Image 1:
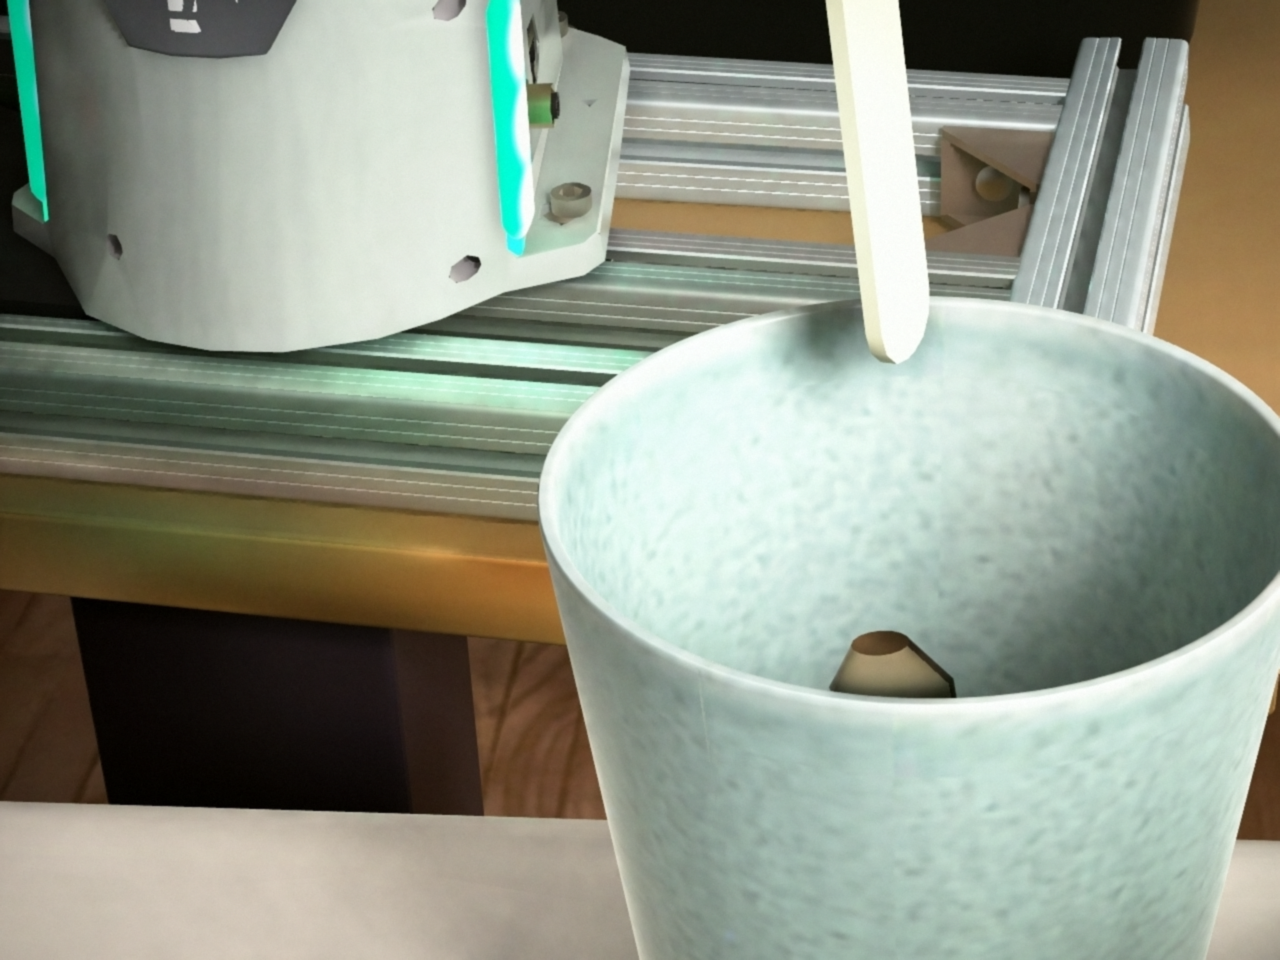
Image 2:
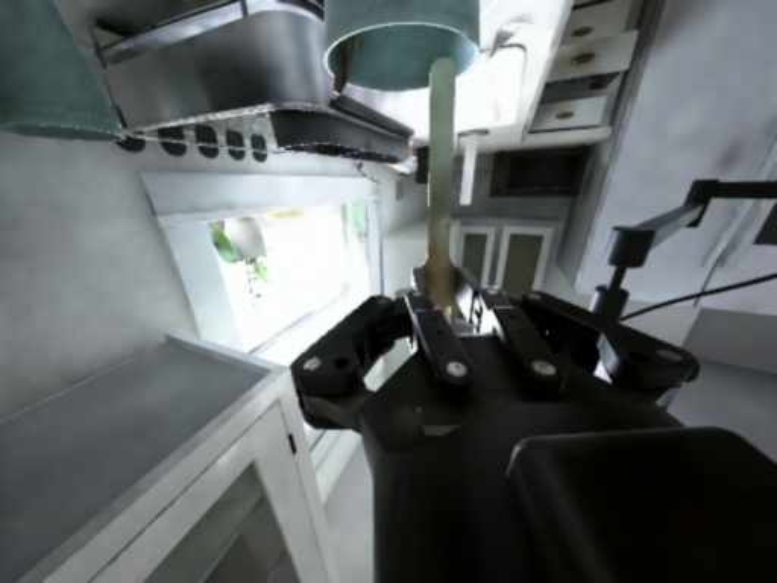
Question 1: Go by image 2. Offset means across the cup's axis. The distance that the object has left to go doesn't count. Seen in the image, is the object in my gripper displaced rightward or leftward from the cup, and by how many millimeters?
Rightward, 24 mm

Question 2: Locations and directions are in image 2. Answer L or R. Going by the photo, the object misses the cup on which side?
R

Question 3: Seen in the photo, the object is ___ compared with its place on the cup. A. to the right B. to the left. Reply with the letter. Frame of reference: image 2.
A

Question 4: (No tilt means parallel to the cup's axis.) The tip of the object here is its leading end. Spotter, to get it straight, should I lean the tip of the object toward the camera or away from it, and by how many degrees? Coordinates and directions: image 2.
Toward the camera, 7°

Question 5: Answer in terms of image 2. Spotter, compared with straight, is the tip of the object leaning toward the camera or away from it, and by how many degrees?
Away from the camera, 7°

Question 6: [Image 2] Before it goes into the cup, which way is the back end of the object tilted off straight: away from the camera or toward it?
The back end is tilted 7° toward the camera.

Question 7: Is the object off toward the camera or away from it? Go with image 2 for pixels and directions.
toward
